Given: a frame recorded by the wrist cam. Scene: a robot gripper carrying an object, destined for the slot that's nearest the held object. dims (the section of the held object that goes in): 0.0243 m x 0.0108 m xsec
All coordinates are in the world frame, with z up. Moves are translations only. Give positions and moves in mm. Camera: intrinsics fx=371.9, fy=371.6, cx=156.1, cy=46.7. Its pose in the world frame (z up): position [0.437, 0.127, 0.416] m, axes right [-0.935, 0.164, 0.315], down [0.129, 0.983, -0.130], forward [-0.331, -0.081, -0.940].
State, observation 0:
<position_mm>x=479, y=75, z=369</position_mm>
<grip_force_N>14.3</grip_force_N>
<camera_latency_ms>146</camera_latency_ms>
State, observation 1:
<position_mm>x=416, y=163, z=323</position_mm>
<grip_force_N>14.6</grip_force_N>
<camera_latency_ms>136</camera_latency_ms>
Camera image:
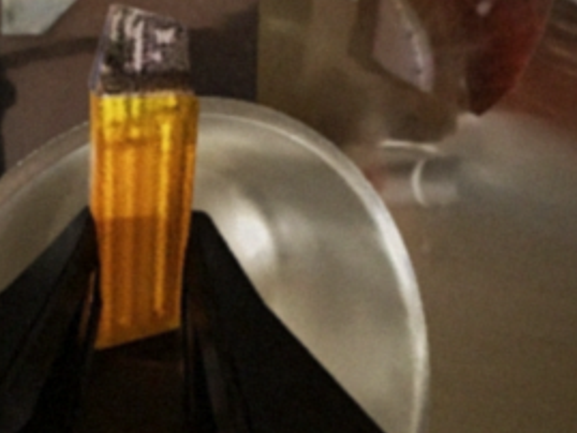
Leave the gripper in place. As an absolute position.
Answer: x=416, y=163, z=323

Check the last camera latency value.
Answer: 136 ms

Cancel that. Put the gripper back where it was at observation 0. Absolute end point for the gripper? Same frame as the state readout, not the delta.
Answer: x=479, y=75, z=369
